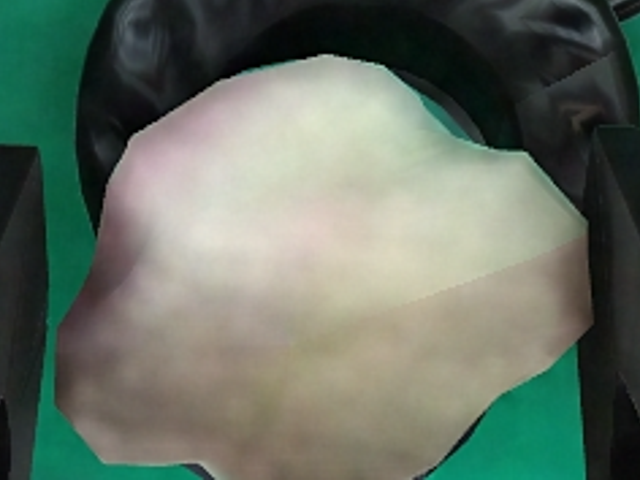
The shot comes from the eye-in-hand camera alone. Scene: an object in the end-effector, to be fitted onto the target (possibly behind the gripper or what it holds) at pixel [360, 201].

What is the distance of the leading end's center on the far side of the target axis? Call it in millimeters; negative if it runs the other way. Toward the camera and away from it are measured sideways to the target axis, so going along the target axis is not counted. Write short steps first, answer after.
Leading end at [312, 257], target at [360, 201]
Gap along the axis ≈ 4.4 mm
Pushed straight on, it lands at [313, 230]
Its miss has a component of 29.0 px away from the camera
Scale that way ≈ 14.79 px/mm
Offset = 29.0 / 14.79 = 2.0 mm
Final answer: 2.0

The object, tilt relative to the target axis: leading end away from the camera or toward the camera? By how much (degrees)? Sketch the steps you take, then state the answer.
If it were straight, the object would be seen about 23° from end-on
It's seen about 17° from end-on
Its rear end leans 23 - 17 = 6° toward the camera, so its leading end points away from the camera
Final answer: away, 6 degrees
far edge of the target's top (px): [359, 338]
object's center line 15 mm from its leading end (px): [308, 343]
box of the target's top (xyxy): [218, 63, 501, 337]
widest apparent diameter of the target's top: 287 px
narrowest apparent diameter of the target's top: 273 px
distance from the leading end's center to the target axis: 3.6 mm
